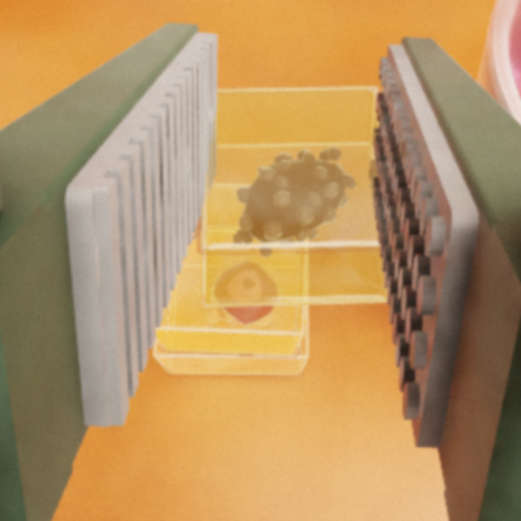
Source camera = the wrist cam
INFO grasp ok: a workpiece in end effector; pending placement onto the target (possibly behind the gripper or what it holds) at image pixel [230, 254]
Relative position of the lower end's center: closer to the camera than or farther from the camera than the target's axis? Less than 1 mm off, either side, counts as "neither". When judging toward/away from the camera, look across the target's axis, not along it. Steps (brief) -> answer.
Lower end at [293, 220], target at [230, 254]
Gap along the axis ≈ 21.2 mm
Pushed straight on, it lands at [291, 275]
Its miss has a component of 24.1 px closer to the camera
Scale that way ≈ 4.75 px/mm
Offset = 24.1 / 4.75 = 5.1 mm
Final answer: Closer
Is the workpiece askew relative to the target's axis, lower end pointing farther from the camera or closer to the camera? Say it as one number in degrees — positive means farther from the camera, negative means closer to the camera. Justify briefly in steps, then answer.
Lower end at [293, 220]
10 mm back along its center line: [294, 184]
If it were straight, that would be at [294, 188]
The difference has a component of 4.3 px farther from the camera
At about 5.63 px/mm, that's 4.3 / 5.63 = 0.8 mm
Its rear end leans asin(0.8 / 10) = 5° that way, so its lower end points closer to the camera
Final answer: -5
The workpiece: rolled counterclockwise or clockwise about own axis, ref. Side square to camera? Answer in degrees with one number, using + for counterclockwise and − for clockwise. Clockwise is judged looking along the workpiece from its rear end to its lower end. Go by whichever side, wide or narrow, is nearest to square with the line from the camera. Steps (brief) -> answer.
Across its lower end, its midline runs from [203, 222] to [382, 218]
Square to the camera, that would run from [203, 217] to [382, 223]
So it's rolled about 4° counterclockwise
Final answer: +4
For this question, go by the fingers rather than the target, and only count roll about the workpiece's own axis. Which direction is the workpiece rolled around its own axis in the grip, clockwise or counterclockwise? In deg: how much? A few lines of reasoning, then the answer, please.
Across its lower end, its midline runs from [203, 222] to [382, 218]
Square in the fingers, that would run from [203, 215] to [382, 226]
So it's rolled about 6° counterclockwise
Final answer: Counterclockwise, 6°
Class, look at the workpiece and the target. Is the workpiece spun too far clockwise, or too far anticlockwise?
anticlockwise
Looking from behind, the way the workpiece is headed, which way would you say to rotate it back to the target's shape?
Clockwise.
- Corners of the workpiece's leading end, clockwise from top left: [204, 146], [373, 142], [391, 303], [201, 309]
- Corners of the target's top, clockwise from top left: [161, 179], [310, 185], [305, 335], [142, 329]
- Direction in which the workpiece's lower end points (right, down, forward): [-0.02, 0.48, 0.88]
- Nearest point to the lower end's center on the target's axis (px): [223, 197]
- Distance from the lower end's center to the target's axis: 12.4 mm
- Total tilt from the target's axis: 4°
